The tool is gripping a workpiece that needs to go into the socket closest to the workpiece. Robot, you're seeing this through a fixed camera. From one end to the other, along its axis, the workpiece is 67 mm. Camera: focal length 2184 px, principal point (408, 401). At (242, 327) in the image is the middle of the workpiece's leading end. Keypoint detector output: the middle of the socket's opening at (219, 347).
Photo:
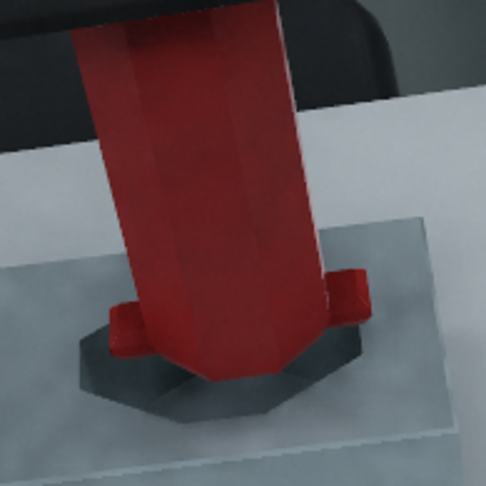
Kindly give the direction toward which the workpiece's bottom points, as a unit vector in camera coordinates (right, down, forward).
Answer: [0.11, 0.73, 0.67]

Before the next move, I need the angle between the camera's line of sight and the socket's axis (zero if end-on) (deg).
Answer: 47°

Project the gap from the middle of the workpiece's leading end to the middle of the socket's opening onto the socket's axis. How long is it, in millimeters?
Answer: 4.3 mm

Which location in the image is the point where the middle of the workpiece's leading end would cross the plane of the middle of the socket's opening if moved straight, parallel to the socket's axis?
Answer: (247, 354)

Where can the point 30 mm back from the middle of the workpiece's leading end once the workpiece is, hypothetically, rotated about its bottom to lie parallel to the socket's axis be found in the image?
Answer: (206, 115)

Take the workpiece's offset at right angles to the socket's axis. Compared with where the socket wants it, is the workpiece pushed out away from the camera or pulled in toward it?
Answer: Pulled in

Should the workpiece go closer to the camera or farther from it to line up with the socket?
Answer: Farther

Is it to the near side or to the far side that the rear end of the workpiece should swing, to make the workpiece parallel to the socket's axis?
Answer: near side

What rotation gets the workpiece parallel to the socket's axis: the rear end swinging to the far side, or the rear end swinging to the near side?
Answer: near side
